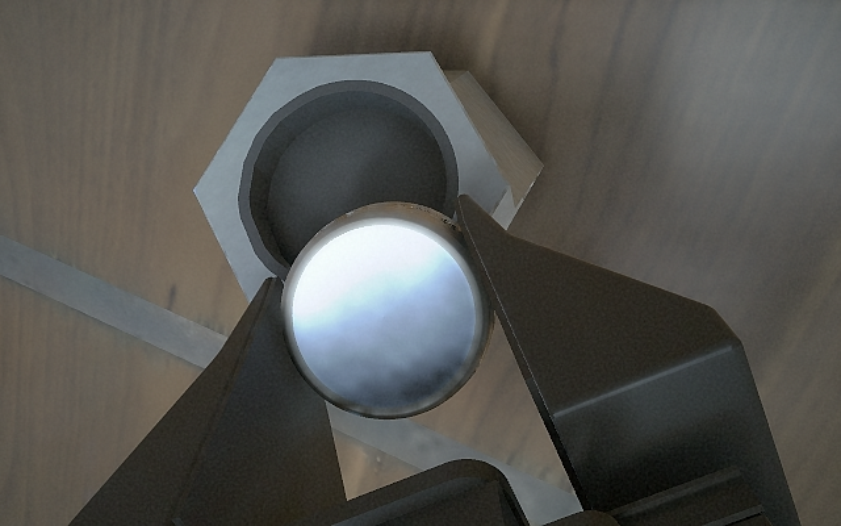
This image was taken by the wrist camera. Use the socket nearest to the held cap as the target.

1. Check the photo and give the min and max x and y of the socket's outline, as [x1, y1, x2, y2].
[249, 91, 446, 286]
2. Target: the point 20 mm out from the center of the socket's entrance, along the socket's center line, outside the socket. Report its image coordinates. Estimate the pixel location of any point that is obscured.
(321, 162)
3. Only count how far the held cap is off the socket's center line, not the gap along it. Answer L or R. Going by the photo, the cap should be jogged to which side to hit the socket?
L
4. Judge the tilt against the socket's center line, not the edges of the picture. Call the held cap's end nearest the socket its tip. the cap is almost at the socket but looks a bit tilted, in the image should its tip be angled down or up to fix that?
its tip should be angled down.
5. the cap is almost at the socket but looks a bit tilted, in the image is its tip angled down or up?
its tip is angled up.
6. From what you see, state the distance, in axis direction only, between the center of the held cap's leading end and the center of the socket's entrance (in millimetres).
13.4
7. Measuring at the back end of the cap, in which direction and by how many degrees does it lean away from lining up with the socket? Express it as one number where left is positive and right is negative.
-4°
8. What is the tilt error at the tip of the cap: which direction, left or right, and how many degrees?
Left, 4°
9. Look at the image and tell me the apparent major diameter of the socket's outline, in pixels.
203
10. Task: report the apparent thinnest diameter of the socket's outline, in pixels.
189
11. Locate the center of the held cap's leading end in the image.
(394, 303)
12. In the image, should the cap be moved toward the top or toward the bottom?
Top
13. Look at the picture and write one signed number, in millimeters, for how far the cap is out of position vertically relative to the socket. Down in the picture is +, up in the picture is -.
+27.7 mm
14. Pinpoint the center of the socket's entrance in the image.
(346, 187)
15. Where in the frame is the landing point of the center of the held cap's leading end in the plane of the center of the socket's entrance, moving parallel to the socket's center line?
(406, 310)
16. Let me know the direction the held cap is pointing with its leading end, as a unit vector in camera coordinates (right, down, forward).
[0.09, -0.09, 0.99]
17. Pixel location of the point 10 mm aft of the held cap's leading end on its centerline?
(388, 310)
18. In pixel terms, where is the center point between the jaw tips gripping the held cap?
(382, 261)
